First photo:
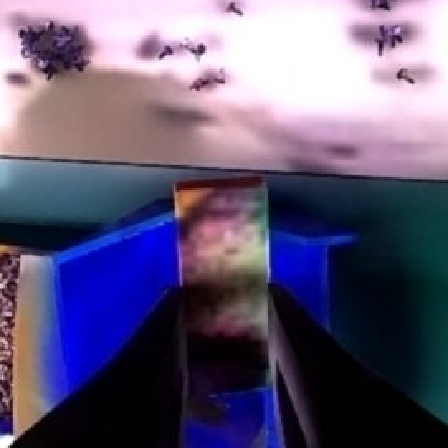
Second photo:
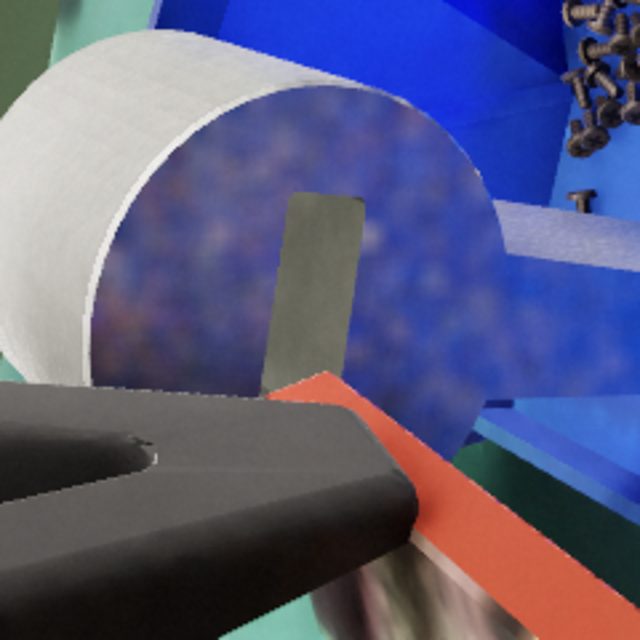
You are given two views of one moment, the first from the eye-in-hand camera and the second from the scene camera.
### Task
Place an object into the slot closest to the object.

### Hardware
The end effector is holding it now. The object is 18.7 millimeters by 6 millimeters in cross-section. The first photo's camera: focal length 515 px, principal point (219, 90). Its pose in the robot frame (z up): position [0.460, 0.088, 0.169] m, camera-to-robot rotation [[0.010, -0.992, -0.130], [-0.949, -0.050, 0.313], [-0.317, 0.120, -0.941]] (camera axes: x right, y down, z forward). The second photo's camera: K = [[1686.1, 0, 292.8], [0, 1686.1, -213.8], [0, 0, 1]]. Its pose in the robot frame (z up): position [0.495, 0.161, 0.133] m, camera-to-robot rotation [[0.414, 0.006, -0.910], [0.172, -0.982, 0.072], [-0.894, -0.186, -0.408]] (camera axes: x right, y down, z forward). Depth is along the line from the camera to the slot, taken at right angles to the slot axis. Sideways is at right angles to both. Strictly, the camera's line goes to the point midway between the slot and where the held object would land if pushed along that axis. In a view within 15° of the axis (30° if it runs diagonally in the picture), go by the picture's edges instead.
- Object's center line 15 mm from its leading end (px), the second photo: (405, 579)
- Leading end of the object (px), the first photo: (228, 385)

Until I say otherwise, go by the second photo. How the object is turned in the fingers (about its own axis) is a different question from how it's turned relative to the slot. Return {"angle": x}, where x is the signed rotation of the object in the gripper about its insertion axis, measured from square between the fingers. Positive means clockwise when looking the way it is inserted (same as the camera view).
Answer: {"angle": -6}

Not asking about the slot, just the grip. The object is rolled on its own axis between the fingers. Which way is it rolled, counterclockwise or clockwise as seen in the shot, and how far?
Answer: Counterclockwise, 6°
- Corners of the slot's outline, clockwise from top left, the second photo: (290, 190), (367, 197), (331, 444), (252, 443)
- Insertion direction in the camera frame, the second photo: [-0.42, 0.02, 0.91]
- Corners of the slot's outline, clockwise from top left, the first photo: (152, 387), (229, 404), (220, 426), (139, 407)
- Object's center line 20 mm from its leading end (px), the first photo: (225, 303)
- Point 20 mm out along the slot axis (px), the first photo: (182, 324)
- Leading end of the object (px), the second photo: (322, 498)

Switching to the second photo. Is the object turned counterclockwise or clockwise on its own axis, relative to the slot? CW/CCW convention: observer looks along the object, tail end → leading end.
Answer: Counterclockwise
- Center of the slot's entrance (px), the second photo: (311, 318)

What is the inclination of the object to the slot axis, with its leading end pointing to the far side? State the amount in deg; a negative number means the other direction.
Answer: 4
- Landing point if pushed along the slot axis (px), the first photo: (229, 419)

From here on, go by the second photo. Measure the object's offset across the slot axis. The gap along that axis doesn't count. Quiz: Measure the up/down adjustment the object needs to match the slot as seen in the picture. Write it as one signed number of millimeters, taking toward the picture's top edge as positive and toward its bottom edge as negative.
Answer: +10.4 mm

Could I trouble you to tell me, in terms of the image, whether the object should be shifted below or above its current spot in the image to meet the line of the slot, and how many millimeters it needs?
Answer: Above, 10.4 mm
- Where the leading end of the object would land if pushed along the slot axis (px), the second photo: (276, 460)
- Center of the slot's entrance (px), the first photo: (184, 405)

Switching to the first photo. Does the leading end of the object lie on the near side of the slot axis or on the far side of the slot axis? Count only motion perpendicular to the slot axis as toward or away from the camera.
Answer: Near side

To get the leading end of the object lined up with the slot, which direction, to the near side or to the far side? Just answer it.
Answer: Far side
